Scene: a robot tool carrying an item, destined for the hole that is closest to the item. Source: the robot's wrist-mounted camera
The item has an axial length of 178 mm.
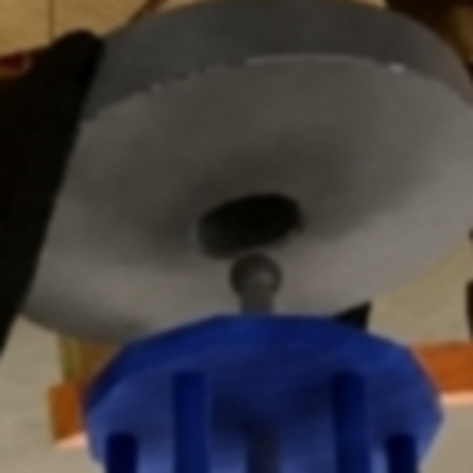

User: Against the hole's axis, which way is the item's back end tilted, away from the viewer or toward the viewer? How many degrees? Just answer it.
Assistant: 7 degrees toward

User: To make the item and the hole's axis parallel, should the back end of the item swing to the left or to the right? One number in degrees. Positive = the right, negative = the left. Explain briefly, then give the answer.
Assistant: Leading end at (254, 257)
30 mm back along its center line: (261, 425)
If it were straight, that would be at (302, 430)
The difference has a component of 38.0 px to the left
At about 7.07 px/mm, that's 38.0 / 7.07 = 5.4 mm
Its back end leans asin(5.4 / 30) = 10° that way, so its leading end points to the right
Final answer: +10
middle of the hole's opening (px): (249, 228)
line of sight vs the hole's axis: 58 degrees
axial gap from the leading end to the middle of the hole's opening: 5.4 mm
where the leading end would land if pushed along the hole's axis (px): (246, 229)
